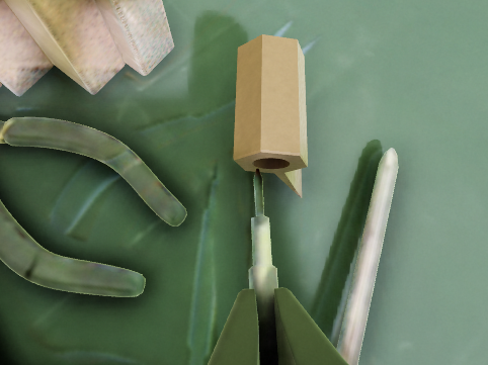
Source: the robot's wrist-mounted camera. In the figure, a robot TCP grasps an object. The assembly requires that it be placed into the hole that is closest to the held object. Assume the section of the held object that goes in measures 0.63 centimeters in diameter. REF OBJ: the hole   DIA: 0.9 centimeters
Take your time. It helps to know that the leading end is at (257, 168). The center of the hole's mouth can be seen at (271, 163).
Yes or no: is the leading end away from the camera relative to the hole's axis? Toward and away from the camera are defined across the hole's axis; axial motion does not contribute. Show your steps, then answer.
Leading end at (257, 168), hole at (271, 163)
Gap along the axis ≈ 0.4 mm
Pushed straight in, it lands at (257, 167)
Its miss has a component of 3.9 px away from the camera
Scale that way ≈ 1.18 px/mm
Offset = 3.9 / 1.18 = 3.3 mm
Final answer: Yes
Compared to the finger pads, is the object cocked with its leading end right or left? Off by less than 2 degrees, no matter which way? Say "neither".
neither
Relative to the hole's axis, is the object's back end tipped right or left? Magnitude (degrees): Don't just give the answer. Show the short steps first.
Leading end at (257, 168)
30 mm back along its center line: (264, 302)
If it were straight, that would be at (255, 303)
The difference has a component of 9.1 px right
At about 4.6 px/mm, that's 9.1 / 4.6 = 2.0 mm
Its back end leans asin(2.0 / 30) = 4° that way, so its leading end points left
Final answer: Right, 4 degrees
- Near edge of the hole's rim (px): (271, 157)
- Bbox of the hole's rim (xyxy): [252, 157, 290, 169]
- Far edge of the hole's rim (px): (270, 169)
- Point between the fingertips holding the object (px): (264, 311)
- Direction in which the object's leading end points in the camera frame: [-0.04, -0.88, 0.48]
